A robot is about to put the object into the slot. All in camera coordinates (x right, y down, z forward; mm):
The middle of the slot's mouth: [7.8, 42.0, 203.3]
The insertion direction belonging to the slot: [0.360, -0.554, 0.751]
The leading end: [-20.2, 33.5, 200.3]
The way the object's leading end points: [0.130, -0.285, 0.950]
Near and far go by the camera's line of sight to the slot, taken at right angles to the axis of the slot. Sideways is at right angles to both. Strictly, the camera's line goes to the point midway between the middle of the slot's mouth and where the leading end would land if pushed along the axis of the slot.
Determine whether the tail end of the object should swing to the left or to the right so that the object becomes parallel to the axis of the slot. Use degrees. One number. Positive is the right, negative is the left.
-5
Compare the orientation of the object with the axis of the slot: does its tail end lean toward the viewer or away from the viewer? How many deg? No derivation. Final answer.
23 degrees toward
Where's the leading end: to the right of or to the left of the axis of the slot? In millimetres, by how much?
28.4 mm left
